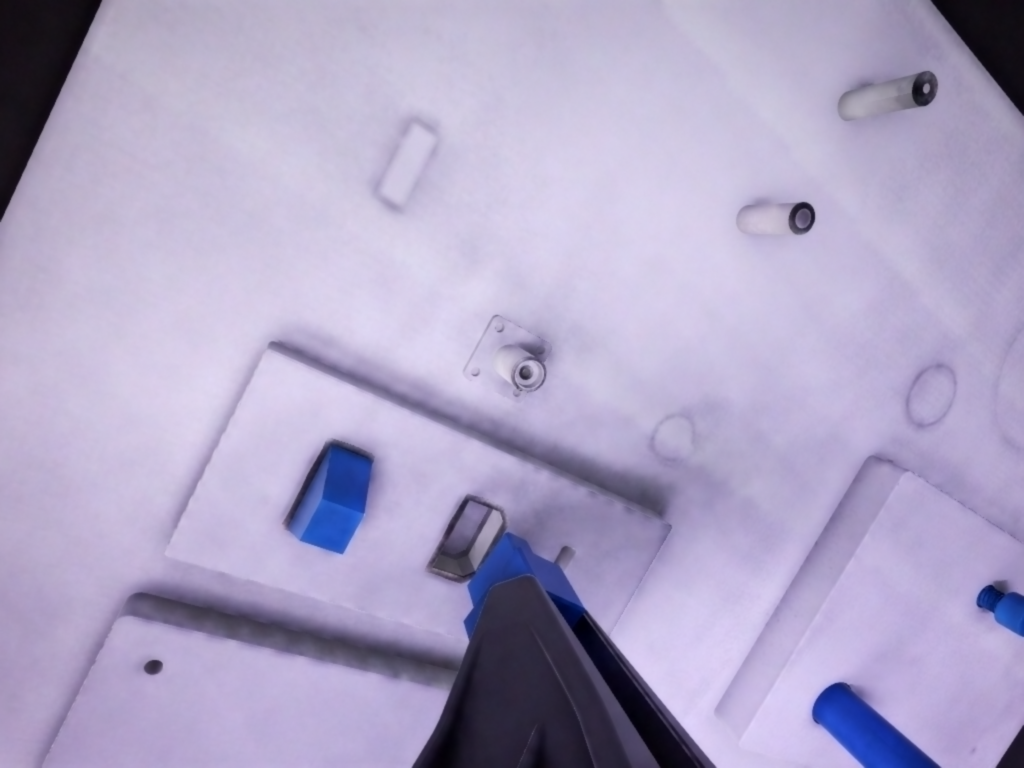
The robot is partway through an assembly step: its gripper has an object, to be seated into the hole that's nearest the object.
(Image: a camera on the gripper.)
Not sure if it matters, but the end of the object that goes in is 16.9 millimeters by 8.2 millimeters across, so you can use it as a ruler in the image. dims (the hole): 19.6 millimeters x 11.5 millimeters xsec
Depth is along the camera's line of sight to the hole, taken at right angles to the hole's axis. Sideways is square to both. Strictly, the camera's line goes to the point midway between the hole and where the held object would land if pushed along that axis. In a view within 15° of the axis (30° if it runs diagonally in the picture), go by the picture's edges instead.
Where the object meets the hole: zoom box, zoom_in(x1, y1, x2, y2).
zoom_in(370, 480, 560, 670)
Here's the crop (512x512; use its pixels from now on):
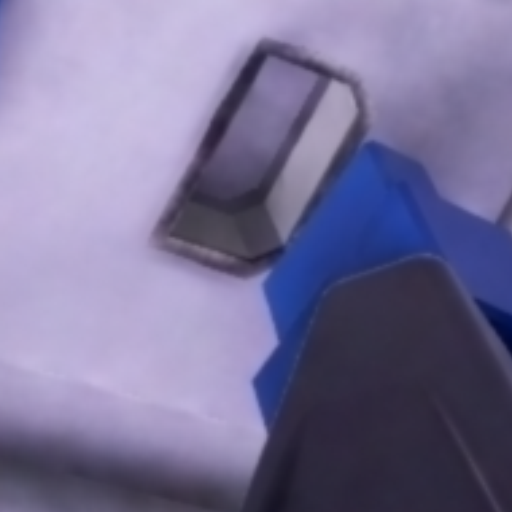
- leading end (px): (349, 230)
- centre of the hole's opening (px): (271, 164)
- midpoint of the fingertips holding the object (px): (449, 311)
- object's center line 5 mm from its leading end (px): (364, 265)
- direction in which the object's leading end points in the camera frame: [-0.27, -0.30, 0.92]
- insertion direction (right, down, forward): [-0.31, -0.25, 0.92]
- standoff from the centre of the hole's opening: 11 mm
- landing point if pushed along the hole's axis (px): (315, 167)
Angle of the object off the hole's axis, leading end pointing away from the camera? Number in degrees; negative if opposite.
-1
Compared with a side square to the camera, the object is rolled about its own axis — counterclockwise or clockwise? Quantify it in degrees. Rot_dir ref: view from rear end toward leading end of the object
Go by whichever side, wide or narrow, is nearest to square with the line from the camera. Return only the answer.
counterclockwise, 35°
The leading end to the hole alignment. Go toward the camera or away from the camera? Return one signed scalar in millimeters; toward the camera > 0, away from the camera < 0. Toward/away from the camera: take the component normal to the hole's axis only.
3
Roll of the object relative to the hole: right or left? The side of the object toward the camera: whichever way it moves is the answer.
right
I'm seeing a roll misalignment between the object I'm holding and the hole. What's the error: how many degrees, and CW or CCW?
5° CW
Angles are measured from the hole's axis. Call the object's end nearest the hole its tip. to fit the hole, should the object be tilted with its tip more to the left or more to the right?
left
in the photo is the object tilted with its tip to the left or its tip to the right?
right
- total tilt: 4°
